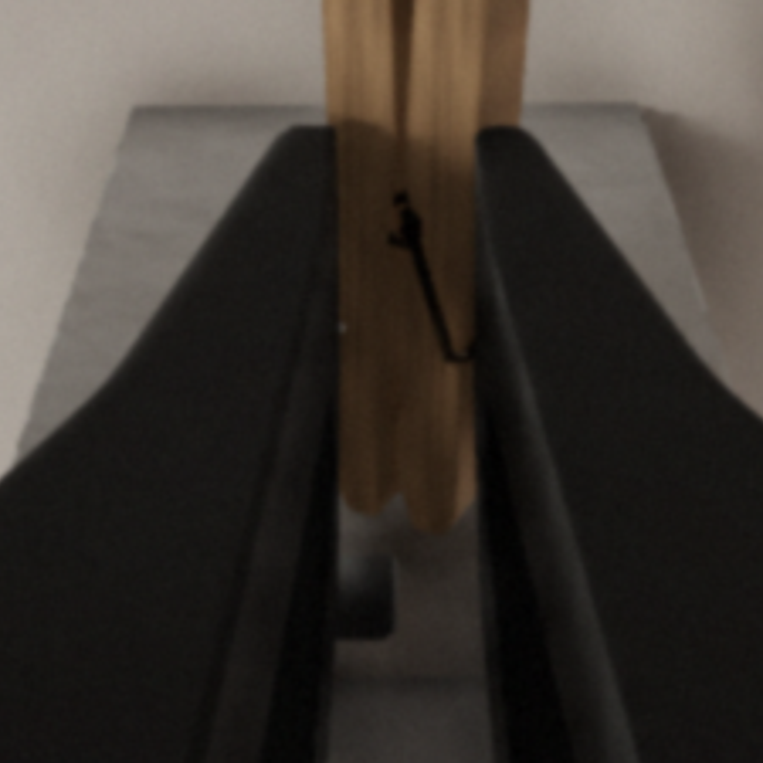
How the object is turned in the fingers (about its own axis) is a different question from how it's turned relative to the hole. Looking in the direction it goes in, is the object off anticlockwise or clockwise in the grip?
clockwise
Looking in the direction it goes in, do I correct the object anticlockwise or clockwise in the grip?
anticlockwise
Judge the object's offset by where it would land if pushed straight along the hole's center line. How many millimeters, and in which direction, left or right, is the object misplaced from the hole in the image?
6.2 mm, right
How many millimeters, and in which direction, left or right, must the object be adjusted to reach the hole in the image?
6.2 mm, left
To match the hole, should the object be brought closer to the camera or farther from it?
Closer
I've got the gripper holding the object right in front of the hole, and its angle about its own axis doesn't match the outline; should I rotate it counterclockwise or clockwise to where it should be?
Rotate it 27° counterclockwise.
